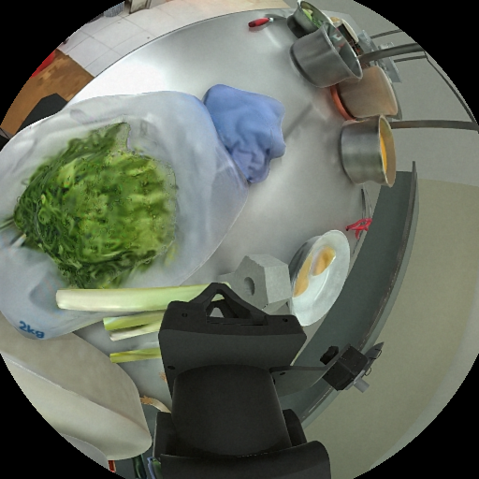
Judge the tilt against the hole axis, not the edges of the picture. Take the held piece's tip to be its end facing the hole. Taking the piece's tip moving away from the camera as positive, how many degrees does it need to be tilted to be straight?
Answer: 2°
